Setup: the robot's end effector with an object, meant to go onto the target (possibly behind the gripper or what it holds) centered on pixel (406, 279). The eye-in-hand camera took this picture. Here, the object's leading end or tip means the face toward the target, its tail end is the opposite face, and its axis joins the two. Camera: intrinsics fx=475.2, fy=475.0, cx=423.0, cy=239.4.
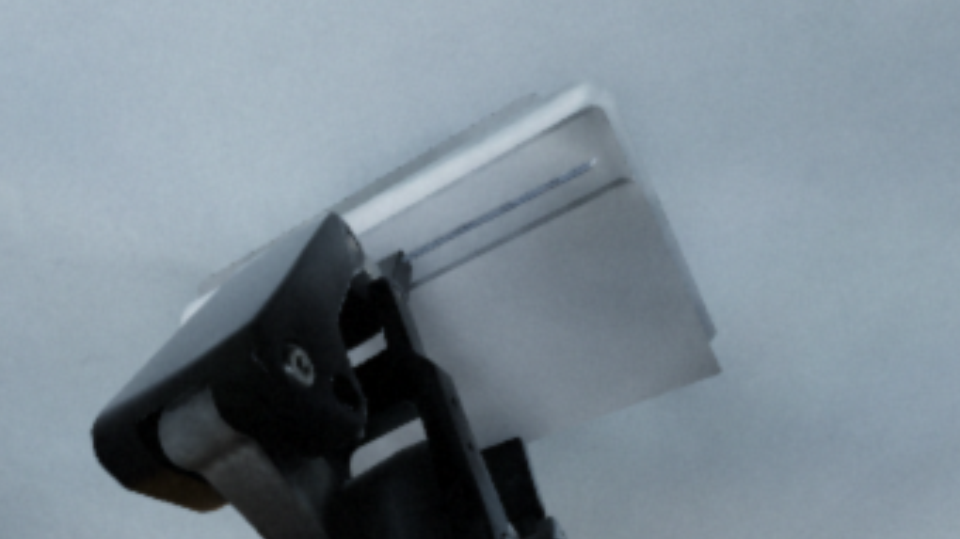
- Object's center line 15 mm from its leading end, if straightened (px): (429, 338)
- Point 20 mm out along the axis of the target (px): (404, 299)
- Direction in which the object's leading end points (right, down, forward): [0.11, -0.38, 0.92]
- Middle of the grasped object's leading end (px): (429, 317)
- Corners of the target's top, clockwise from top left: (190, 286), (538, 85), (625, 271), (305, 426)
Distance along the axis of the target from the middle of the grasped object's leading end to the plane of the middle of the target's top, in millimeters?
Can't tell exactly from this far: probably 17 to 40 mm. A closer look would settle it.
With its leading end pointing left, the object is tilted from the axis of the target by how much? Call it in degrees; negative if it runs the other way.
-6
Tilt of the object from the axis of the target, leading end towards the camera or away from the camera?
Towards
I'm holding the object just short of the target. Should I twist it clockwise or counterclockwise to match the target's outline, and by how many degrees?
Clockwise, 2 degrees.
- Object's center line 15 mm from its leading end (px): (424, 339)
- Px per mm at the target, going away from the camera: 2.0
